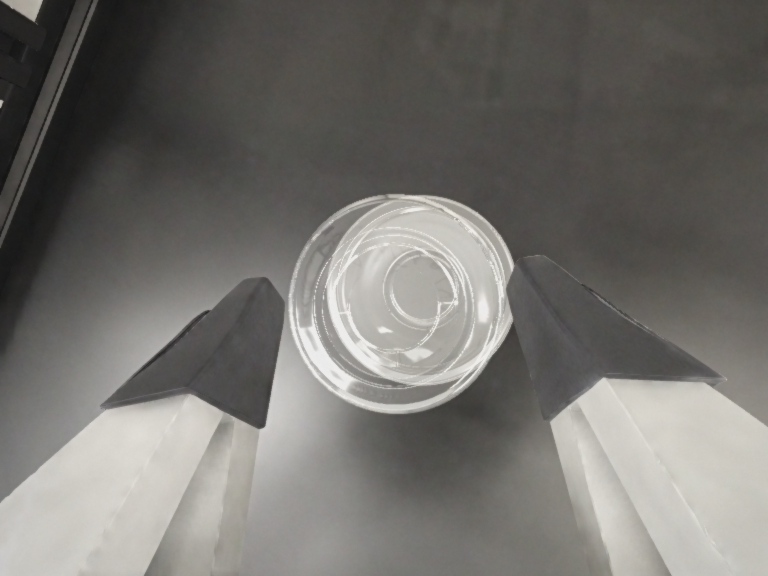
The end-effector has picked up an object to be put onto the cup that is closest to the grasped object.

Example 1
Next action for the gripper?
Swing the object's back end 3.3 deg left, pivoting on its leading end. Shift the object 5.2 mm right and 3.0 mm up in the image. Then push it straight on.
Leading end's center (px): (394, 304)
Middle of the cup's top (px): (418, 290)
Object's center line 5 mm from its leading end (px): (392, 306)
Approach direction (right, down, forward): [0.14, -0.02, 0.99]
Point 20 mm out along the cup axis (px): (413, 293)
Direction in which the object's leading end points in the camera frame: [0.08, -0.03, 1.00]
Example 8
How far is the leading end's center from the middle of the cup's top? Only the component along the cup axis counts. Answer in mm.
Can't tell exactly from nearly end-on: about 1 to 12 mm. A look from the side would settle it.
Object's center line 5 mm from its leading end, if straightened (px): (391, 306)
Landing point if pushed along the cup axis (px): (395, 303)
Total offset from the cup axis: 6.0 mm
